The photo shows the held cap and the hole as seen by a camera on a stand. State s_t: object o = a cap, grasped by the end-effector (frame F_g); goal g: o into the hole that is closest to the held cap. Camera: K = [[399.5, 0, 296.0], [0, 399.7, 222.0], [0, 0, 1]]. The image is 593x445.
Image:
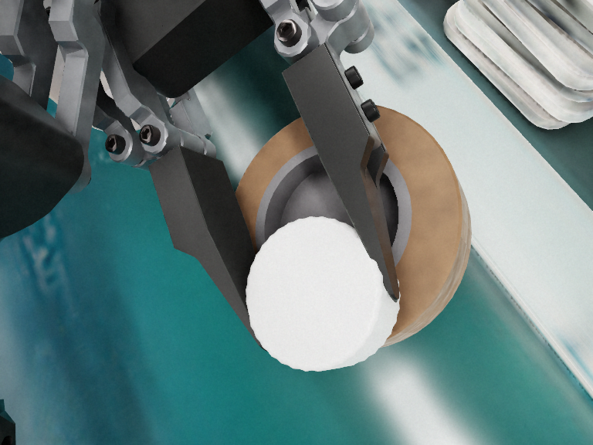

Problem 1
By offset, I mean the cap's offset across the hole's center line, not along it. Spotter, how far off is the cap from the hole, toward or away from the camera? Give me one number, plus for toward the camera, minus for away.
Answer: +11.2 mm
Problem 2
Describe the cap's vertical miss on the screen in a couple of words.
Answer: Too far down
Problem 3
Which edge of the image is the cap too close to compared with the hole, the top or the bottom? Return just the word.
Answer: bottom
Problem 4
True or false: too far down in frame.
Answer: True
